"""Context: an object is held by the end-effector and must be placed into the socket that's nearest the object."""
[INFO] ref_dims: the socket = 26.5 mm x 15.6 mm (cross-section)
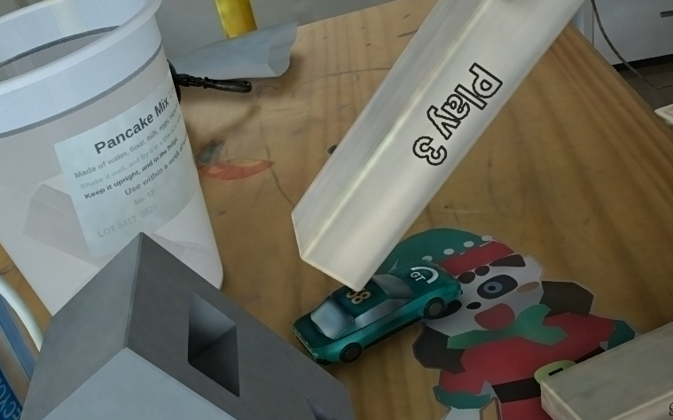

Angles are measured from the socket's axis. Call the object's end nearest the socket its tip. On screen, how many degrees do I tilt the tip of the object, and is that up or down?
14.0°, up

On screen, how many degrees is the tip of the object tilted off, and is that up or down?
14.0°, down
